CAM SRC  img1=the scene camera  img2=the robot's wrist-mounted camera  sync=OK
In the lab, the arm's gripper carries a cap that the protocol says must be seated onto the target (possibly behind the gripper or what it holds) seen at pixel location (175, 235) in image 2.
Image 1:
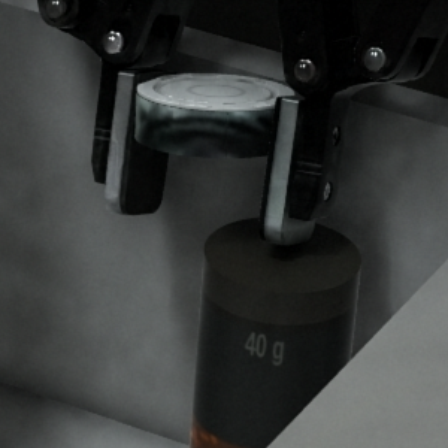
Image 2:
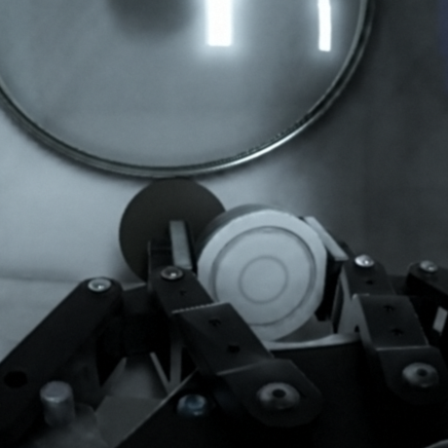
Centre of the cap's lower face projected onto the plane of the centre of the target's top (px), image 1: (208, 214)
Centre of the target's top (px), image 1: (282, 253)
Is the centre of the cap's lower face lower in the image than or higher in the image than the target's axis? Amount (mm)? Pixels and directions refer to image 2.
Lower, 8.6 mm
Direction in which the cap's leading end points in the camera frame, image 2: [-0.02, -0.06, 1.00]
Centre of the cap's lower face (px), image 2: (253, 266)
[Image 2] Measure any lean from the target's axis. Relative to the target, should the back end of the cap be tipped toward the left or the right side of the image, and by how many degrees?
Toward the left side, 7 degrees
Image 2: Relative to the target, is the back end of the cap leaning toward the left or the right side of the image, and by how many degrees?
Toward the right side, 7 degrees
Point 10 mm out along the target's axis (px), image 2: (173, 237)
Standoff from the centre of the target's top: 21.6 mm
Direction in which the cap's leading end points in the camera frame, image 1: [-0.05, 0.96, 0.29]
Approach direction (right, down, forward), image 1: [-0.09, 0.87, 0.49]
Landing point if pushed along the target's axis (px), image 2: (246, 258)
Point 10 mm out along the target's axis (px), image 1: (285, 219)
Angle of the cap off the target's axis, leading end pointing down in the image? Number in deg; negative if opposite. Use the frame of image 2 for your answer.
-11
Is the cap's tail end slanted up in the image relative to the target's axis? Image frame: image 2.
No
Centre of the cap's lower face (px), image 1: (214, 139)
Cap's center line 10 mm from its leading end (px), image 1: (215, 101)
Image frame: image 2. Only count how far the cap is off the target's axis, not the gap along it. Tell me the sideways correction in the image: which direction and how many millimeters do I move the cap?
Left, 25.5 mm
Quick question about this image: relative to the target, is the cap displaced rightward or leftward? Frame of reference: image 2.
It's displaced rightward.
